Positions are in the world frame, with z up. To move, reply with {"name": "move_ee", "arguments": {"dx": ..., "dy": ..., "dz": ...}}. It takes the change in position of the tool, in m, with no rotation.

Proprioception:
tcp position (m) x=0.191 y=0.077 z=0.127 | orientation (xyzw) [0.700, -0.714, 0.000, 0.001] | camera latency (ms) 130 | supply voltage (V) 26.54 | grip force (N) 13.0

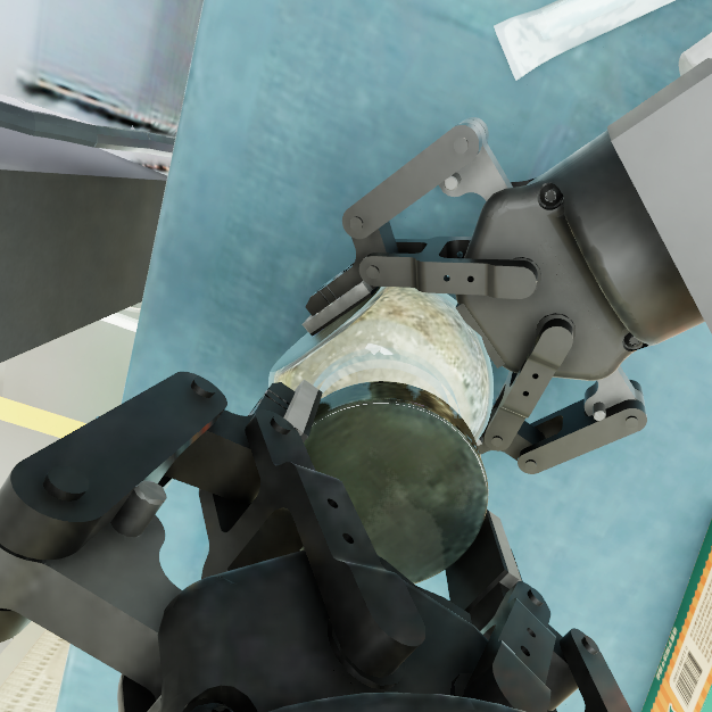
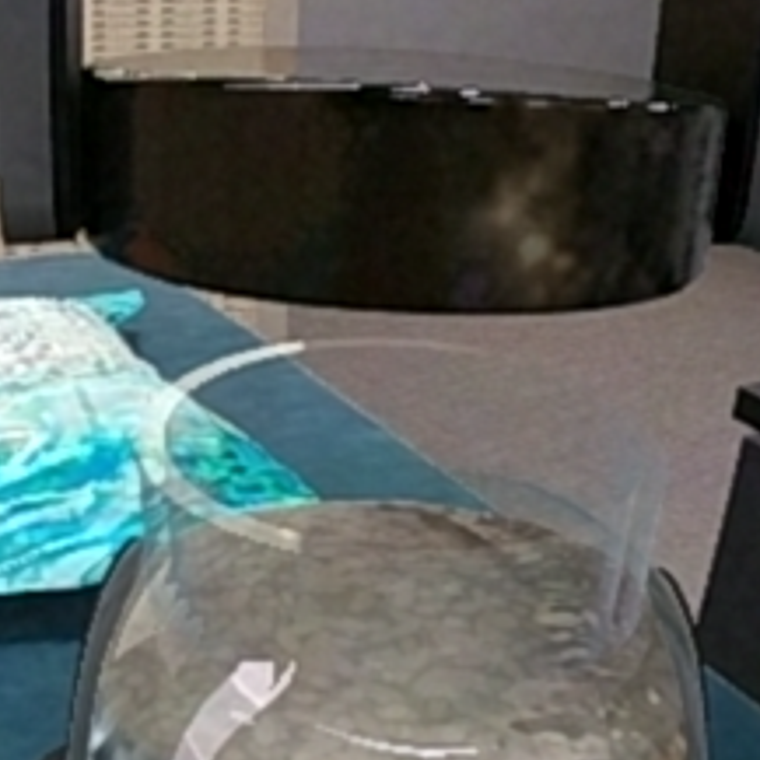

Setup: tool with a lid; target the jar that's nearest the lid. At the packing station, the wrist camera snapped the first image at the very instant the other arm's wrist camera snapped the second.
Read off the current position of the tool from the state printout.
x=0.191 y=0.077 z=0.127
